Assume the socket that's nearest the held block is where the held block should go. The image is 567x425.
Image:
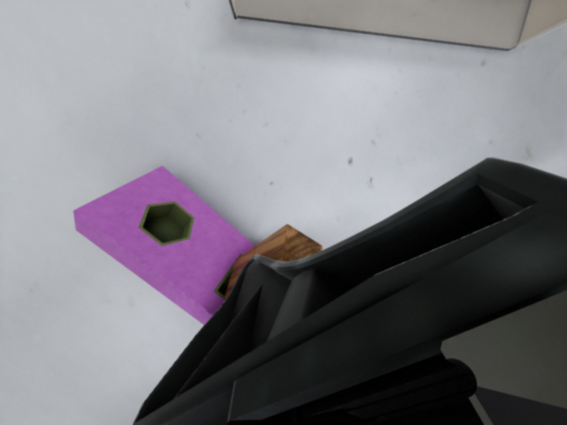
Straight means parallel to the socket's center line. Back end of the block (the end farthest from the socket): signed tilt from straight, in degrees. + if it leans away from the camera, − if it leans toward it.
4°
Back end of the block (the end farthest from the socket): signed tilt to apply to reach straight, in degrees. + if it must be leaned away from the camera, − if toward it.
-4°
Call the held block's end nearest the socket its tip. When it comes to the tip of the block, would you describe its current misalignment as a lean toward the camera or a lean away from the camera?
Toward
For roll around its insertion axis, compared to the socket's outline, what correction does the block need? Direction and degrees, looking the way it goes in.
Clockwise 17°
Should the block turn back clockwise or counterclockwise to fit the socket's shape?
clockwise
